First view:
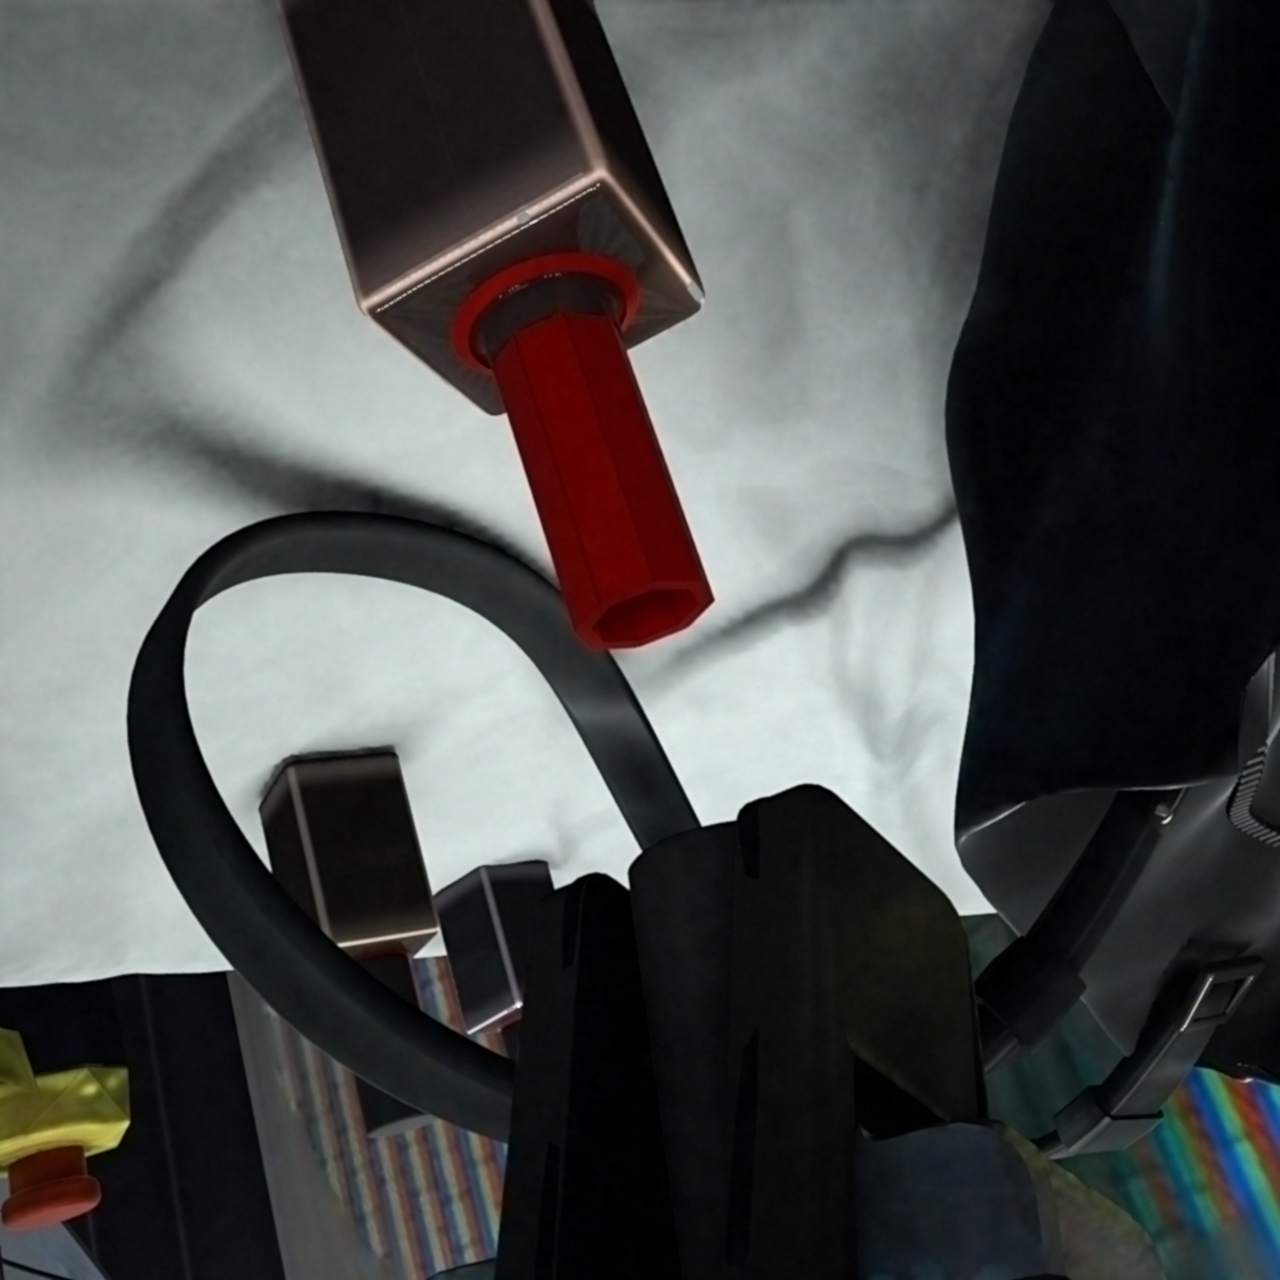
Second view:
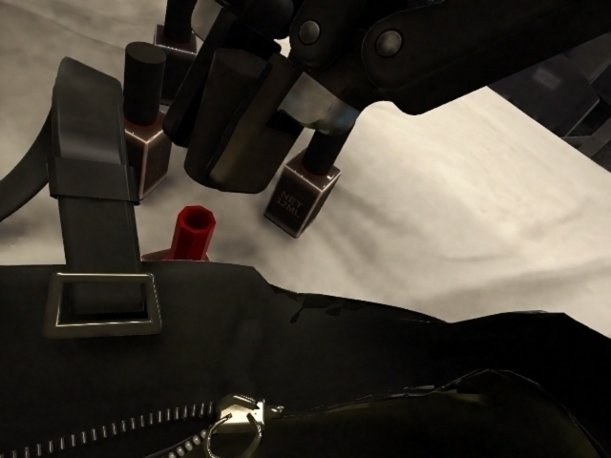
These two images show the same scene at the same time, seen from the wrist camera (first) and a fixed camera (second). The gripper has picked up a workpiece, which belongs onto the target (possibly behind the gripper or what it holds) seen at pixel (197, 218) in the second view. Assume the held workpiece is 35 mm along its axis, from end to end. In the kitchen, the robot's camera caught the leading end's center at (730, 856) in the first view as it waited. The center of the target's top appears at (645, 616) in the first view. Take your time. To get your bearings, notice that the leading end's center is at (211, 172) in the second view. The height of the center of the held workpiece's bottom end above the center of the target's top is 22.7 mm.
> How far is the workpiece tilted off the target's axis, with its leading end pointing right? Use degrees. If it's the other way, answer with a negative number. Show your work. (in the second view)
Leading end at (211, 172)
30 mm back along its center line: (242, 80)
If it were straight, that would be at (235, 87)
The difference has a component of 5.2 px right
At about 4.04 px/mm, that's 5.2 / 4.04 = 1.3 mm
Its back end leans asin(1.3 / 30) = 2° that way, so its leading end points left
=> -2
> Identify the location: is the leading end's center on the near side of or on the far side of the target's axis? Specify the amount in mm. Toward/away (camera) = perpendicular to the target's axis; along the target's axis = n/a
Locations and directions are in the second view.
near side, 0.2 mm
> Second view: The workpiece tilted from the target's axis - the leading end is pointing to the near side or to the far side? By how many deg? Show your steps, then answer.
Leading end at (211, 172)
30 mm back along its center line: (242, 80)
If it were straight, that would be at (235, 87)
The difference has a component of 10.5 px to the far side
At about 2.1 px/mm, that's 10.5 / 2.1 = 5.0 mm
Its back end leans asin(5.0 / 30) = 10° that way, so its leading end points to the near side
=> near side, 10 degrees
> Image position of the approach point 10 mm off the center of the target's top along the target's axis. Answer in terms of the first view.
(679, 719)
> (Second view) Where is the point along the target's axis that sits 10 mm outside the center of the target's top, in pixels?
(202, 199)
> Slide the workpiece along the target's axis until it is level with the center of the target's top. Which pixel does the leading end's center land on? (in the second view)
(198, 219)
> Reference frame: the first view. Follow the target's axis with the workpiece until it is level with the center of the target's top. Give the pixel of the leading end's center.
(648, 612)
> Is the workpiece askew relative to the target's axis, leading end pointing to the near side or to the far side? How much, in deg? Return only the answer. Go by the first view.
far side, 5 degrees
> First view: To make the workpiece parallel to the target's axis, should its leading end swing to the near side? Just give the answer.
yes
